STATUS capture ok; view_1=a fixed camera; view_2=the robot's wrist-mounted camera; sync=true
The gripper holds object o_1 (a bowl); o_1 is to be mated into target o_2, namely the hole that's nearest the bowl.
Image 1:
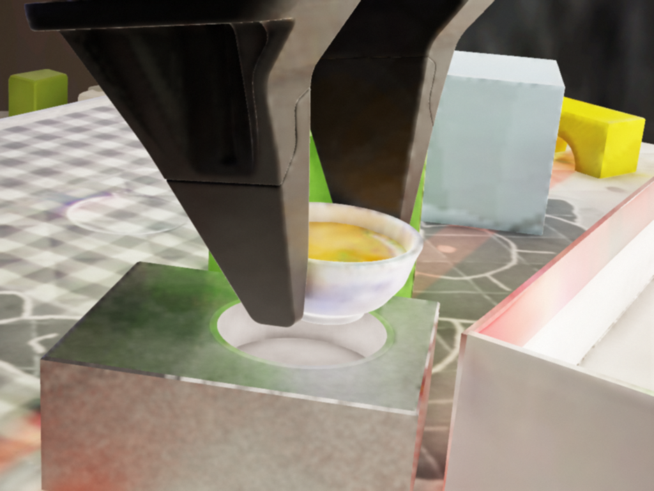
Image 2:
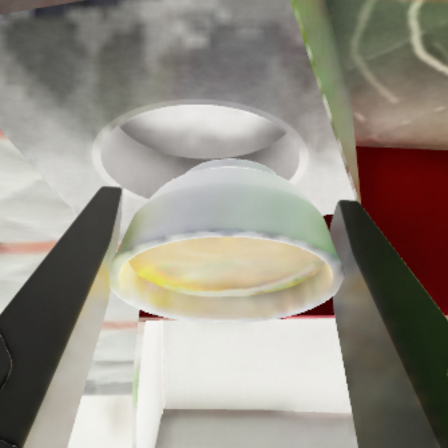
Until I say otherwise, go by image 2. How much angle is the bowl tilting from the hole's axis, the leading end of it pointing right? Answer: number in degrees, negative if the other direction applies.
0
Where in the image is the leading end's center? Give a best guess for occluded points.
(231, 182)
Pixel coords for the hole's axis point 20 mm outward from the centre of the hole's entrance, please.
(193, 264)
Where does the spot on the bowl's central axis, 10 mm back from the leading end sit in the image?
(229, 233)
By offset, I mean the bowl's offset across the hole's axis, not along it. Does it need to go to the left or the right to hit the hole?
left
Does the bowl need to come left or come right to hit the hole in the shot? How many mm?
Left, 6.0 mm
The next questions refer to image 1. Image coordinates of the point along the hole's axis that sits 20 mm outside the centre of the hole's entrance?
(308, 244)
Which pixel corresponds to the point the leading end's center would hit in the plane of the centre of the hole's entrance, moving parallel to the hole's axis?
(322, 321)
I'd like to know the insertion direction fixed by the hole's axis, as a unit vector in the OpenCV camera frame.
[-0.08, 0.94, 0.33]
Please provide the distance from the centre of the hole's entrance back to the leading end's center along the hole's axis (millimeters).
3.3
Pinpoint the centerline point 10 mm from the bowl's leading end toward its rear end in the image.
(327, 267)
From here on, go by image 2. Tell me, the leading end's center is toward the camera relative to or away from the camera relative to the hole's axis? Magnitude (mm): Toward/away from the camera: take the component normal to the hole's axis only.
2.0 mm away
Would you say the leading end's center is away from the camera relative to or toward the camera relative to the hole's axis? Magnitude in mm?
2.0 mm away
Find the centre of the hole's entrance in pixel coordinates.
(201, 160)
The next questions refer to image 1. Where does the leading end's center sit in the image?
(323, 308)
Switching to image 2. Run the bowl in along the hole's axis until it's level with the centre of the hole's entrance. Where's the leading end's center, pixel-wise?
(231, 166)
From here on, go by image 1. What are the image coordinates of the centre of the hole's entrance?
(302, 327)
